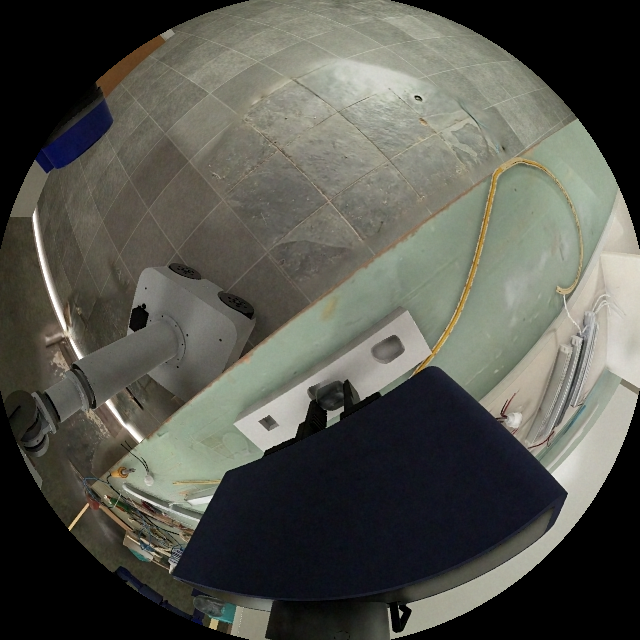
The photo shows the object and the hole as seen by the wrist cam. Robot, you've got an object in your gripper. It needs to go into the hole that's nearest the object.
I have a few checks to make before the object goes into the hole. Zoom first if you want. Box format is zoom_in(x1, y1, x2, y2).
zoom_in(280, 350, 380, 450)
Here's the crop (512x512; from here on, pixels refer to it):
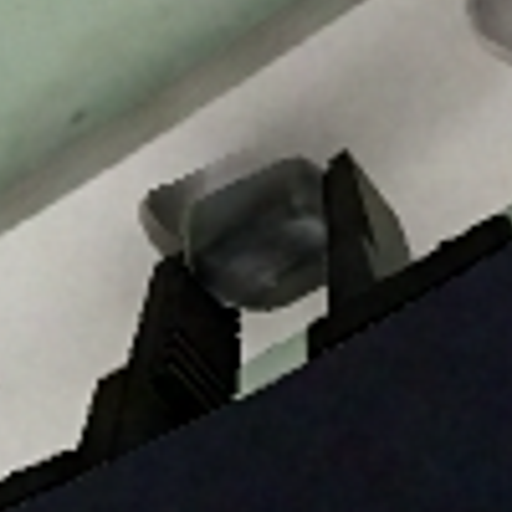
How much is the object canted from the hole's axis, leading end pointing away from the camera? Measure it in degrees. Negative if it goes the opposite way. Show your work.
Leading end at (263, 212)
10 mm back along its center line: (270, 248)
If it were straight, that would be at (265, 243)
The difference has a component of 5.6 px away from the camera
At about 5.0 px/mm, that's 5.6 / 5.0 = 1.1 mm
Its tail end leans asin(1.1 / 10) = 6° that way, so its leading end points toward the camera
So: -6
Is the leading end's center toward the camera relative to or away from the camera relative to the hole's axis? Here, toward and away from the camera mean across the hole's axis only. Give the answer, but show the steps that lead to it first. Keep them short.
Leading end at (263, 212), hole at (221, 216)
Gap along the axis ≈ 7.6 mm
Pushed straight in, it lands at (263, 189)
Its miss has a component of 25.9 px toward the camera
Scale that way ≈ 4.73 px/mm
Offset = 25.9 / 4.73 = 5.5 mm
So: Toward
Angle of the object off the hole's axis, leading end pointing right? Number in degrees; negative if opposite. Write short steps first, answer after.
Leading end at (263, 212)
10 mm back along its center line: (270, 248)
If it were straight, that would be at (265, 243)
The difference has a component of 5.5 px right
At about 6.11 px/mm, that's 5.5 / 6.11 = 0.9 mm
Its tail end leans asin(0.9 / 10) = 5° that way, so its leading end points left
So: -5
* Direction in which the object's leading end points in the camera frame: [-0.07, -0.34, 0.94]
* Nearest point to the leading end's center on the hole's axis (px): (221, 238)
